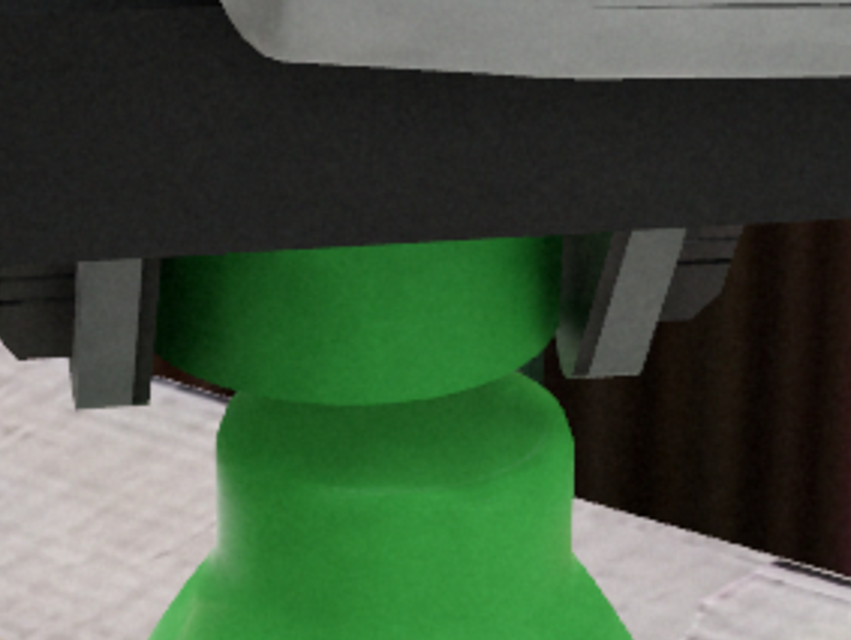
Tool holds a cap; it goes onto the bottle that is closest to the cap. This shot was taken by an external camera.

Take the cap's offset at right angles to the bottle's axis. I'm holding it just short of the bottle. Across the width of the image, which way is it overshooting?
To the left.
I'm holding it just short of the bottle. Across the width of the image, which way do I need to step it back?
To the right.
